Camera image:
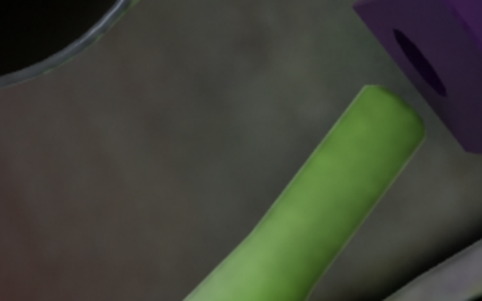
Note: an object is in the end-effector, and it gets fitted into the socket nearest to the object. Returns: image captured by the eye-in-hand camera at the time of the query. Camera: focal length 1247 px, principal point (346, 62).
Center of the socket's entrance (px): (420, 63)
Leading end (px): (404, 101)
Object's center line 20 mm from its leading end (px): (317, 214)
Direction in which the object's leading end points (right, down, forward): [0.60, -0.77, 0.21]
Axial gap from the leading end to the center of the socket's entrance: 3.8 mm
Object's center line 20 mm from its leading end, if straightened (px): (296, 193)
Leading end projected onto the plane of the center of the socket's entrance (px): (424, 83)

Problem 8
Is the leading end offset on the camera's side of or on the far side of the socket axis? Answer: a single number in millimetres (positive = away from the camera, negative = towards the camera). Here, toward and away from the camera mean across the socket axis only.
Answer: +6.3

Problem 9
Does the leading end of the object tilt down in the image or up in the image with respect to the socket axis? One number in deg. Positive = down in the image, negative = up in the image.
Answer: -12

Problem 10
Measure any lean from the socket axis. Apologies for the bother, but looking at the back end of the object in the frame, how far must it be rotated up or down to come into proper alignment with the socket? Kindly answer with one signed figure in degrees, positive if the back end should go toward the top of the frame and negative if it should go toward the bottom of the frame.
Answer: +12°

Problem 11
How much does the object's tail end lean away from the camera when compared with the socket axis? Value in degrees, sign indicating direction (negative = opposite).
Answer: -1
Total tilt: 12°
